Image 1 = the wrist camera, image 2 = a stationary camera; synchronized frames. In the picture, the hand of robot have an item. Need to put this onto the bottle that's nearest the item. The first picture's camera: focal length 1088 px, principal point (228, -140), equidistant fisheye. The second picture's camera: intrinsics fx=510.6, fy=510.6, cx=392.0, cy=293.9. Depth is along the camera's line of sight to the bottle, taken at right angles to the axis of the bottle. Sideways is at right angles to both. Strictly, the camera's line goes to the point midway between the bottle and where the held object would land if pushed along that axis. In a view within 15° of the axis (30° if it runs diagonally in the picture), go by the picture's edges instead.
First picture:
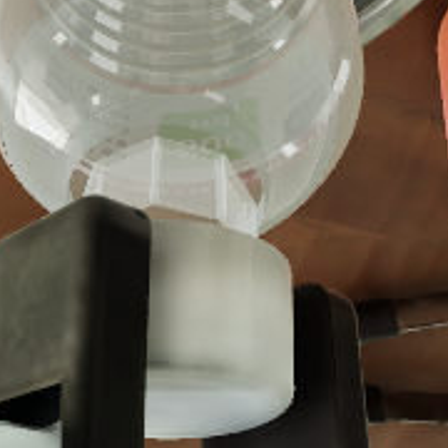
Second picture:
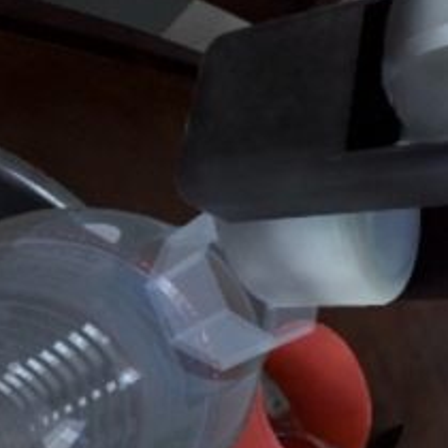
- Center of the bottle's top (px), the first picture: (163, 269)
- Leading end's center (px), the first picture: (164, 274)
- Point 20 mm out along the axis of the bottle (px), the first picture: (159, 382)
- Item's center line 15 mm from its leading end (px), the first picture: (162, 393)
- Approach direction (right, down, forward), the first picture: [-0.03, -0.35, 0.94]
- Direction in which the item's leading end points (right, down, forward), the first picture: [-0.01, -0.69, 0.72]
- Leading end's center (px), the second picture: (280, 202)
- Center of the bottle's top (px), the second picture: (266, 271)
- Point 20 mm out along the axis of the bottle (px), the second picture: (364, 216)
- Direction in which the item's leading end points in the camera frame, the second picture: [-0.93, 0.00, 0.36]
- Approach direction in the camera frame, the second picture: [-0.79, 0.35, 0.50]
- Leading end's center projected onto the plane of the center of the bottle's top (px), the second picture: (239, 229)
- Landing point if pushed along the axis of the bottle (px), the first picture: (165, 225)

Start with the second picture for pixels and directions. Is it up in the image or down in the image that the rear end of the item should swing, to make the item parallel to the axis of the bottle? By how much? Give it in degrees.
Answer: Up, 23°

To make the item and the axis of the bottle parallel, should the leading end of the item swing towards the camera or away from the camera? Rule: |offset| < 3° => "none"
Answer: none

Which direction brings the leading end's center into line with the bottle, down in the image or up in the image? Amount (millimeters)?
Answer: Down, 8 mm

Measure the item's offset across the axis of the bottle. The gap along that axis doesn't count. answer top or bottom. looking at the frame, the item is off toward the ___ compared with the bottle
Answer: top
